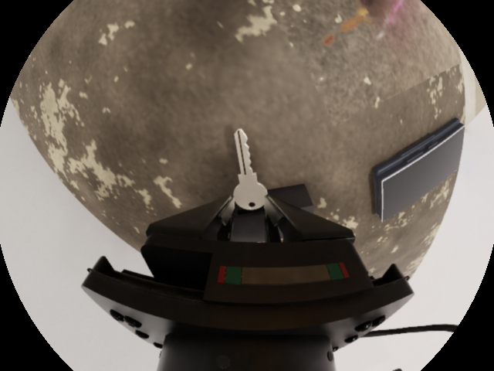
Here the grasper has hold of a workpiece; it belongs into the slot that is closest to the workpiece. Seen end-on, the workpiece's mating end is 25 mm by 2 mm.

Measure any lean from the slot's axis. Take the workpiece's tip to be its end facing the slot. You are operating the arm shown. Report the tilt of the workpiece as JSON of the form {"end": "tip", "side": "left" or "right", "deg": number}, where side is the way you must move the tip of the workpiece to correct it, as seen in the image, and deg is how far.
{"end": "tip", "side": "right", "deg": 4}
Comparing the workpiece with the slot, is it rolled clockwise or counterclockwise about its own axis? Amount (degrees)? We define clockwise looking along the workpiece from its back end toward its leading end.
Clockwise, 1°
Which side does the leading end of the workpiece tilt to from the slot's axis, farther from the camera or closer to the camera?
Closer
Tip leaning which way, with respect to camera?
Toward the camera.
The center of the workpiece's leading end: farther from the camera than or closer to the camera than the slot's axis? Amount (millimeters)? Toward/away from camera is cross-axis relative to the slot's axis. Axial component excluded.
Closer, 7.4 mm
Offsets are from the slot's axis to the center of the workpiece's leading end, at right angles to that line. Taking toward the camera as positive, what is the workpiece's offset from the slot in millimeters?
7.4 mm
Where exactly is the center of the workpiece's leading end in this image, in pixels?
[252, 209]
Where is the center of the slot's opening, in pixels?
[253, 210]
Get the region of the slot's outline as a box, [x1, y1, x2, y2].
[236, 205, 270, 215]
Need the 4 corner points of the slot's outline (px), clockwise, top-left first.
[236, 210], [270, 205], [270, 210], [236, 215]
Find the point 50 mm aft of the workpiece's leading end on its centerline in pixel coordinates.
[242, 146]
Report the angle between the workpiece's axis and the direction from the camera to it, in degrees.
53°
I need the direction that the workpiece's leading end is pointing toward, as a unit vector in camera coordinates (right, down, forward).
[0.15, 0.86, 0.49]
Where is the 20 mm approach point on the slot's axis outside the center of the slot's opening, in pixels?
[248, 191]
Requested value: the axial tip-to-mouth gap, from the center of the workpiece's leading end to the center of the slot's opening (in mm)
8.2 mm
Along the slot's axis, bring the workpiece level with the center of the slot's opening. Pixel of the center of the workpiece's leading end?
[254, 216]
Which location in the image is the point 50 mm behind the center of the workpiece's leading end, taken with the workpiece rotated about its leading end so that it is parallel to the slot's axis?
[237, 150]
